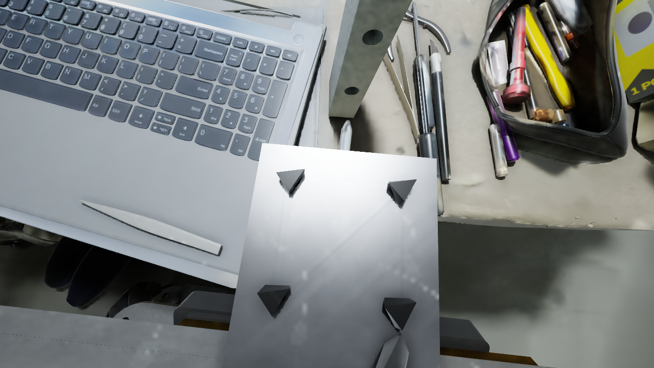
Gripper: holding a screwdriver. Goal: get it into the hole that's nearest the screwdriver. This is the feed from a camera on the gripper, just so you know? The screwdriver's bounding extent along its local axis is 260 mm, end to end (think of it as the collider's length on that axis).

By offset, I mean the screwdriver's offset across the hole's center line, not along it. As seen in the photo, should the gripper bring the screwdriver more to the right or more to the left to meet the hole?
It should bring it more to the right.
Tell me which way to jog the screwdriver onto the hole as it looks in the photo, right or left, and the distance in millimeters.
Right, 2.6 millimeters
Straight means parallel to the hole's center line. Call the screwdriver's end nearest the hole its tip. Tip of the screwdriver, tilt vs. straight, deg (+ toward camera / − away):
-15°
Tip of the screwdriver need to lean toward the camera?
Yes
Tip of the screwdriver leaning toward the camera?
No
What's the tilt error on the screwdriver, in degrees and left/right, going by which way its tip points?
6° right
